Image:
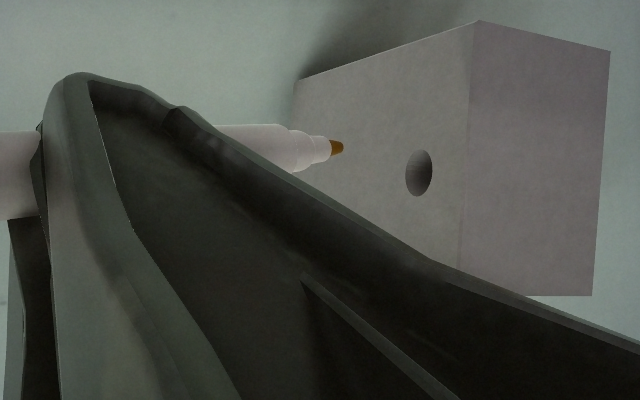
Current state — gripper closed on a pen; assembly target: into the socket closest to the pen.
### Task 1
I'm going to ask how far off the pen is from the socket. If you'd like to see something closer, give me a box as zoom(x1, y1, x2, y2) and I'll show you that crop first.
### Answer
zoom(190, 20, 450, 280)
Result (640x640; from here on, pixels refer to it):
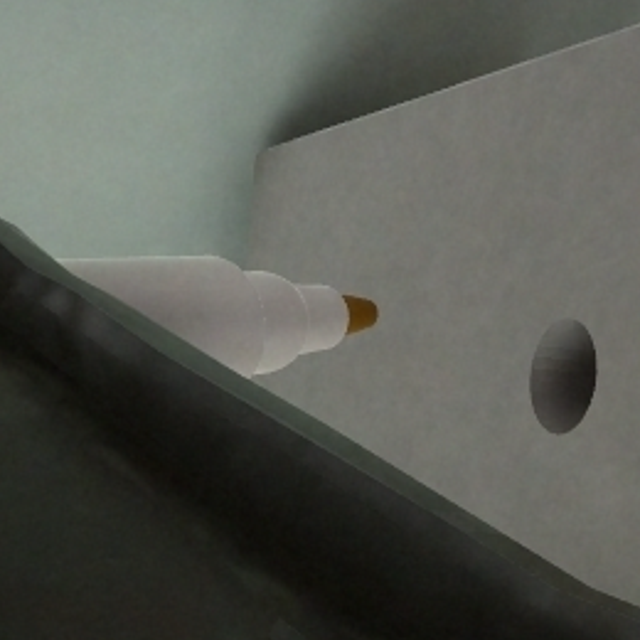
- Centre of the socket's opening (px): (562, 376)
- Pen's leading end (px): (368, 313)
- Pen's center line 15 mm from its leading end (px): (234, 324)
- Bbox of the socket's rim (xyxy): [529, 317, 597, 434]
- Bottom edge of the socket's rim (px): (555, 434)
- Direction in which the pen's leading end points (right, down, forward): [0.60, -0.11, 0.79]
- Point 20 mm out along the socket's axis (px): (328, 352)
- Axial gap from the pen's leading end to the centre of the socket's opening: 16.8 mm
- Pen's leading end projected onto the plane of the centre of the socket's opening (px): (562, 335)
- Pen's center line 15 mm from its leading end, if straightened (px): (173, 290)
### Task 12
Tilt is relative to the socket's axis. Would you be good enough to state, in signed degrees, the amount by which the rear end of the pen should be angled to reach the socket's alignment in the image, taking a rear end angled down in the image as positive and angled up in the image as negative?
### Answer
-7°
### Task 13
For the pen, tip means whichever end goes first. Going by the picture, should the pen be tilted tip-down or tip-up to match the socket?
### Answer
tip-down
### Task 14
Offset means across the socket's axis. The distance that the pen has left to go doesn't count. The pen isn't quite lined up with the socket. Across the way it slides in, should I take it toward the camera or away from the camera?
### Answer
toward
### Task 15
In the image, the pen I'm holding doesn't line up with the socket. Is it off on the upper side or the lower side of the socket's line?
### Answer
upper
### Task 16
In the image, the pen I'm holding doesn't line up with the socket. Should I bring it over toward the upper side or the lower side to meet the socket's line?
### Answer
lower
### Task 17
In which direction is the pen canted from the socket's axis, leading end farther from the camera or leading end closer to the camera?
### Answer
Farther
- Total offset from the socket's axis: 3.1 mm
